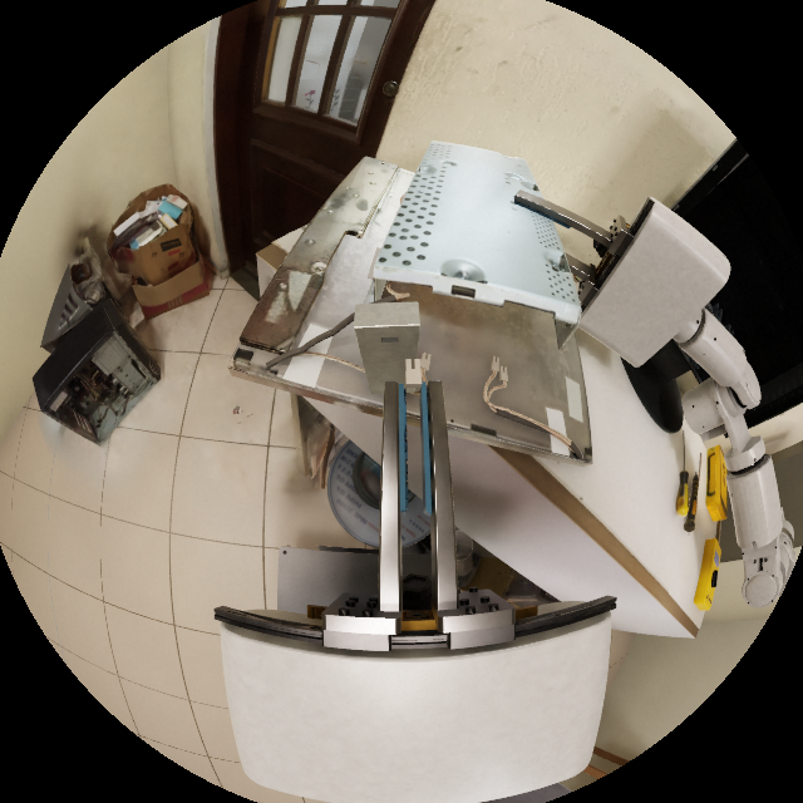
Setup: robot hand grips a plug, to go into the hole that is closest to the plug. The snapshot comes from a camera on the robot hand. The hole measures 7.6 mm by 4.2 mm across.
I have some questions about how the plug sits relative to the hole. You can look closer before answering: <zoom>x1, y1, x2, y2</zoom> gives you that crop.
<zoom>360, 280, 490, 410</zoom>
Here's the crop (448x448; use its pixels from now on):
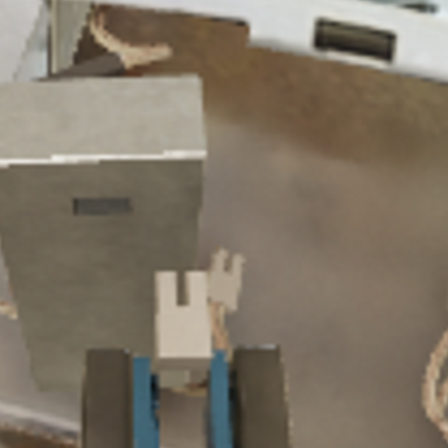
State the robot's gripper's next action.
Swing the plug's rear end 7° away from the camera, pivoting on its leading end. Move the plug 9.8 mm left and 1.8 mm towards the camera. Then slide it straight in.
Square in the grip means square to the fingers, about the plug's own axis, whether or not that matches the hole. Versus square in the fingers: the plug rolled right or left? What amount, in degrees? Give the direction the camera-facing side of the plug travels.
Can't tell exactly from this view: probably between 13° left and 23° right. A closer look or another angle would help.
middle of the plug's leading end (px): (180, 277)
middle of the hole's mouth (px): (101, 206)
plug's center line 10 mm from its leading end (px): (184, 342)
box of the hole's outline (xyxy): [72, 196, 130, 216]
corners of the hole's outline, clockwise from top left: (72, 198), (130, 196), (130, 213), (74, 216)
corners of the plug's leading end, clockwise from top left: (156, 270), (205, 269), (204, 284), (156, 285)
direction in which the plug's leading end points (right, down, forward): [-0.02, -0.87, 0.49]
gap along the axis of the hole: 10.4 mm
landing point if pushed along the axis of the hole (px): (176, 210)
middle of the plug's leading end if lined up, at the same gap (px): (103, 274)
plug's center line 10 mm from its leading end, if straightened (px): (185, 347)
